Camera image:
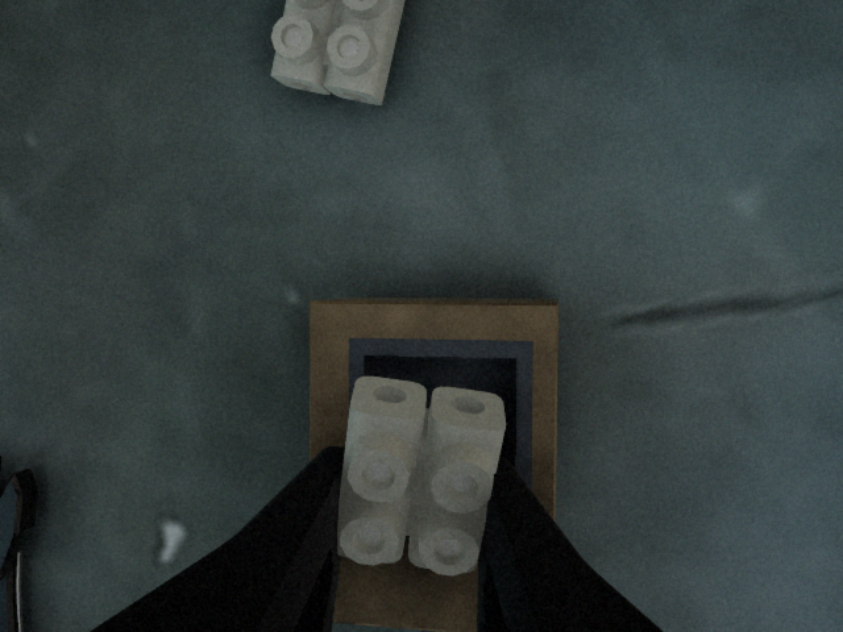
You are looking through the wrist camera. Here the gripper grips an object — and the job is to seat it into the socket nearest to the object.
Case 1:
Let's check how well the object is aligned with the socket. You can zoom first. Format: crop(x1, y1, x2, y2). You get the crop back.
crop(300, 180, 670, 550)
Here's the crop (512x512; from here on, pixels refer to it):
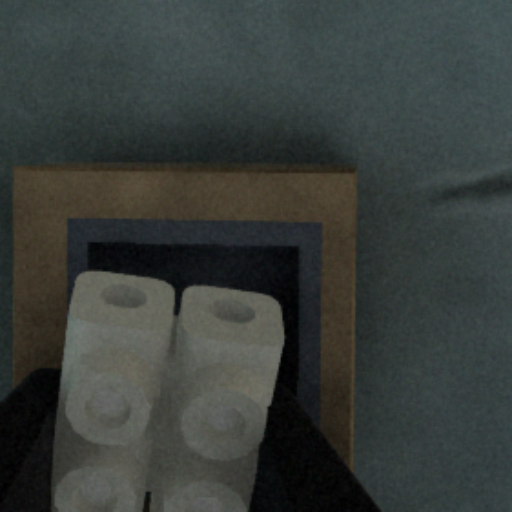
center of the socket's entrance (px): [191, 362]
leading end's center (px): [163, 378]
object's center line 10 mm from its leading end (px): [159, 434]
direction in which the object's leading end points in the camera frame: [0.03, -0.39, 0.92]
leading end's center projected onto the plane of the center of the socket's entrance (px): [177, 362]
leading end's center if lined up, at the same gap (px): [178, 379]
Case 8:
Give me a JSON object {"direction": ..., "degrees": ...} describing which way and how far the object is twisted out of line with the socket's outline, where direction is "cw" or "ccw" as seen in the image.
{"direction": "cw", "degrees": 10}
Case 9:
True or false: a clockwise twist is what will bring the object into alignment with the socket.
False
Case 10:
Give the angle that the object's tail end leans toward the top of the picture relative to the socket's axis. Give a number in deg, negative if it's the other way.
-20
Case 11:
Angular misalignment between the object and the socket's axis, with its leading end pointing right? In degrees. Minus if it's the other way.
-7
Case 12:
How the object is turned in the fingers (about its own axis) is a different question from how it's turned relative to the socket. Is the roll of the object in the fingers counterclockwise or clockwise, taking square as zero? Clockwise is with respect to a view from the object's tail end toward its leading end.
clockwise
